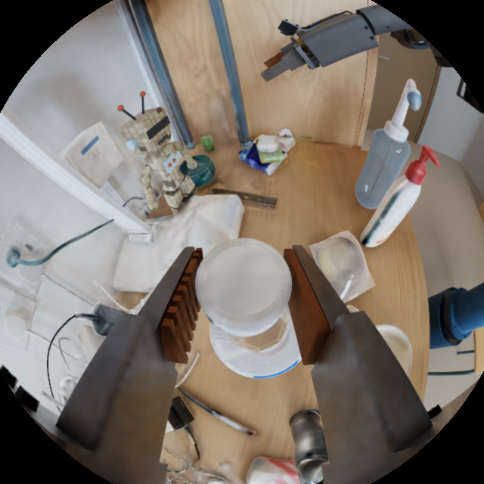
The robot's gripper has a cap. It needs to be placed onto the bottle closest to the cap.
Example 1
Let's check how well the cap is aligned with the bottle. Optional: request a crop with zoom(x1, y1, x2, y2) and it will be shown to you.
zoom(200, 220, 370, 390)
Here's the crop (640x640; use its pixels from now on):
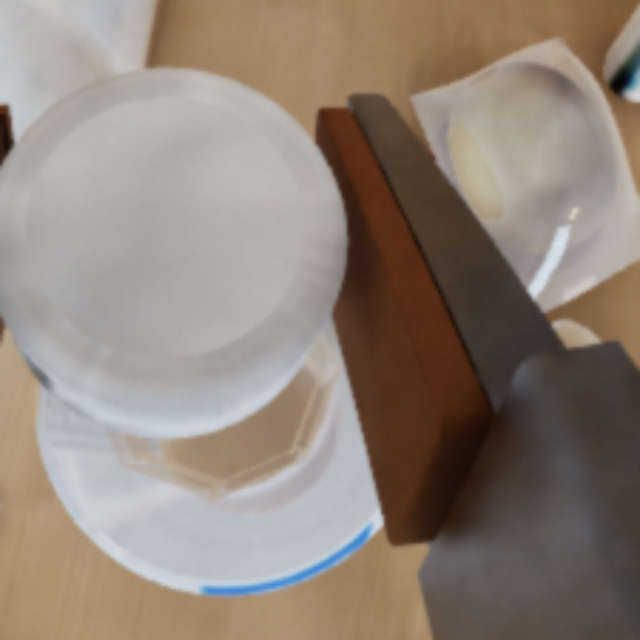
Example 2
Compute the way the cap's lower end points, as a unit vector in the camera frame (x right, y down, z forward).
[0.00, 0.52, 0.86]
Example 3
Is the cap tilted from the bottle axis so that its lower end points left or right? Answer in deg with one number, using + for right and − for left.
-8
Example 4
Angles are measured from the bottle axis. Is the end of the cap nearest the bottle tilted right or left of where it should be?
left
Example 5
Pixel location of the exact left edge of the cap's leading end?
[7, 276]
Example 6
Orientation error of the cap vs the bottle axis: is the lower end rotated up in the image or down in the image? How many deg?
1° down
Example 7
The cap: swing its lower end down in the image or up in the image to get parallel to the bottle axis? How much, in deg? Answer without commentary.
1° up
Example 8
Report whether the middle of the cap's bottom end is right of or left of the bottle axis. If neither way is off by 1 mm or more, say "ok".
Left
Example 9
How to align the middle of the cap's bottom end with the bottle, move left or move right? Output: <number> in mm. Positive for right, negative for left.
3.9
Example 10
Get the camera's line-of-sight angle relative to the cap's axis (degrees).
15
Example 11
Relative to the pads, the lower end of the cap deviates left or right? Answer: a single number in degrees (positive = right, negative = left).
-1
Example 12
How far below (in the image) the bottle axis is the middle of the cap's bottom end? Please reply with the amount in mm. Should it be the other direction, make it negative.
-8.9
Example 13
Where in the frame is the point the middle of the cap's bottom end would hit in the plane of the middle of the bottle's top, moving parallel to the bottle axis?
[169, 289]
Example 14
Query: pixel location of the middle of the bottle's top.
[210, 375]
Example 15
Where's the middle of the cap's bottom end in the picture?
[164, 280]
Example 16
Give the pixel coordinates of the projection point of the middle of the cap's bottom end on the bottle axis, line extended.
[207, 370]
